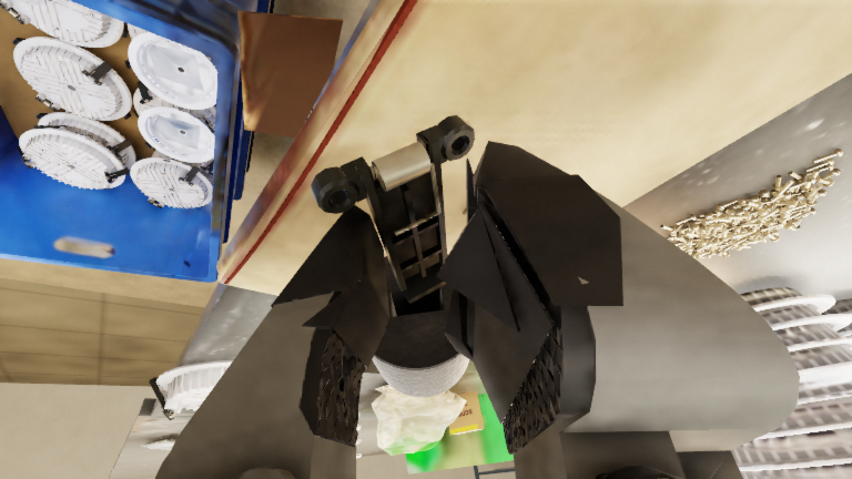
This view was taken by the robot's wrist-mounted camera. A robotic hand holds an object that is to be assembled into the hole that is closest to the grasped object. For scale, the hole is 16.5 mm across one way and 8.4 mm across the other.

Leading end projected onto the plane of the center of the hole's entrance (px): [426, 299]

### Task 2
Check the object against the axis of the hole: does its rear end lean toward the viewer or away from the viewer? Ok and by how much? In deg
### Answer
Toward, 1°
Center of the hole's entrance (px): [417, 301]
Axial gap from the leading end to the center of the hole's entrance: 11.8 mm
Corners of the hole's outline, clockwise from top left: [390, 292], [440, 286], [444, 309], [392, 316]
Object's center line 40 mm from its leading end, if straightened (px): [419, 184]
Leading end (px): [425, 282]

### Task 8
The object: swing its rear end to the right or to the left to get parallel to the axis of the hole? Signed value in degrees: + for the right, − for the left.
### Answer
+4

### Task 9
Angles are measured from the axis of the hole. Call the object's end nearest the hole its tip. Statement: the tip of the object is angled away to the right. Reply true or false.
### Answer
true
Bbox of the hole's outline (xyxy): [390, 286, 444, 316]
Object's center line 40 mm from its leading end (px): [406, 188]

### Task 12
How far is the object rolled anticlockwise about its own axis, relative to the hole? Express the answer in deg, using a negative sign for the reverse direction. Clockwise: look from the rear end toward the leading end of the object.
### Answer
+21

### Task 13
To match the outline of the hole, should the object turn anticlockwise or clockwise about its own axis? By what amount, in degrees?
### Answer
Clockwise, 21°

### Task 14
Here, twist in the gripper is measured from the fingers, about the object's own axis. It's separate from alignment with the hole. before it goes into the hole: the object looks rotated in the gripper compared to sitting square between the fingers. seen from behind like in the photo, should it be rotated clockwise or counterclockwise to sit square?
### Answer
clockwise

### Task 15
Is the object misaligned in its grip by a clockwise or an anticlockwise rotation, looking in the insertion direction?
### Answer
Anticlockwise
